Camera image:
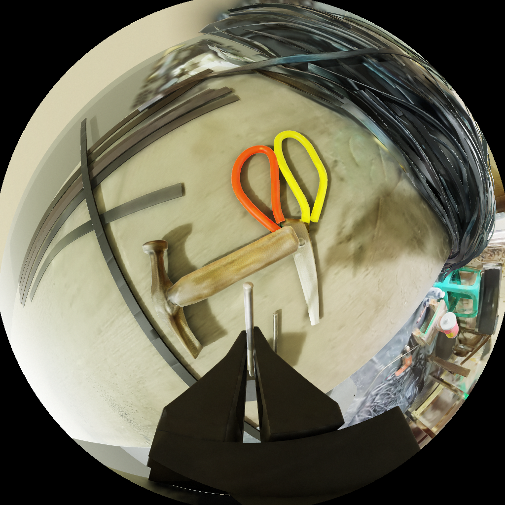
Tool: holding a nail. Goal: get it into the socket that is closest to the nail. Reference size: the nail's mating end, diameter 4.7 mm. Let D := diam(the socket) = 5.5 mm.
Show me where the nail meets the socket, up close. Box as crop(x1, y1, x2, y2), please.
crop(190, 310, 290, 410)
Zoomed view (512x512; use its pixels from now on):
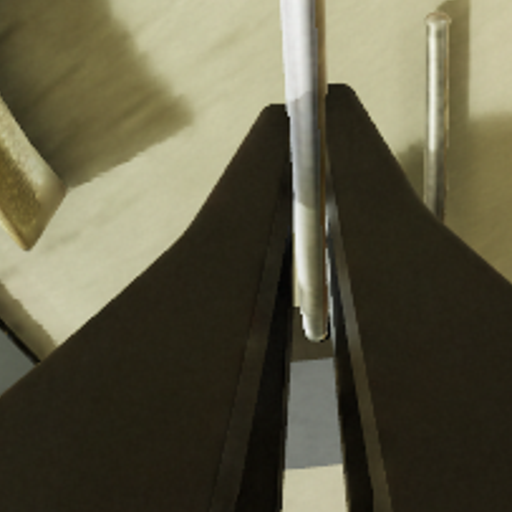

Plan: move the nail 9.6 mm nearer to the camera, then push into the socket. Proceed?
No. That move goes the wrong way. Tilt the nail's rear end 14.9° further from the camera, pivoting on its leading end. Shift the nail 9.6 mm further from the camera. Then slide it straight in.
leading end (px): (316, 332)
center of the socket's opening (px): (317, 330)
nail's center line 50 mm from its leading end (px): (308, 158)
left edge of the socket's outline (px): (302, 331)
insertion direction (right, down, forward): [0.01, 0.99, 0.17]
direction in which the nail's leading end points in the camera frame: [0.02, 0.91, 0.42]
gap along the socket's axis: 10.6 mm
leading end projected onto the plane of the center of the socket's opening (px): (317, 370)
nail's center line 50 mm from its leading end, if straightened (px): (310, 92)
